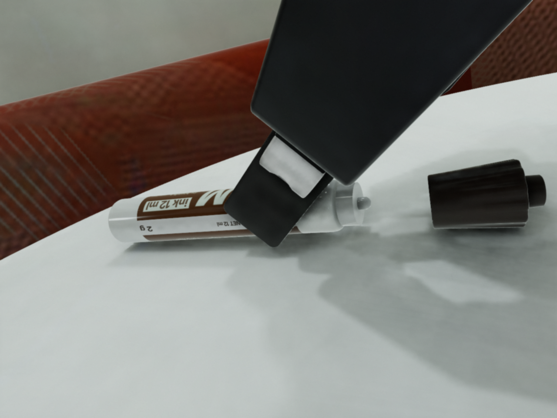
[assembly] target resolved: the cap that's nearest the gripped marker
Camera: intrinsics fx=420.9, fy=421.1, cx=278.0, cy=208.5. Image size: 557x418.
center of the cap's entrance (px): [430, 202]
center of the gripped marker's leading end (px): [371, 202]
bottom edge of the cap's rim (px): [433, 226]
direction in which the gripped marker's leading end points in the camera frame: [0.90, -0.07, -0.43]
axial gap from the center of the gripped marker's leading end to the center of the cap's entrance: 17 mm
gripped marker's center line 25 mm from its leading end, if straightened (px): [293, 211]
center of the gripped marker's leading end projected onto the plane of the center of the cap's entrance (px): [429, 196]
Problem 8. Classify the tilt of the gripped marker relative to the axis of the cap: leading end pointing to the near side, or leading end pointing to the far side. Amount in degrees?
6 deg to the near side
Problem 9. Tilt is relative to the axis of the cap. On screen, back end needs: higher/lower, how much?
Lower, 2°
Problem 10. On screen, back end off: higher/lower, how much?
Higher, 2°
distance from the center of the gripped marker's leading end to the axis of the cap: 2 mm
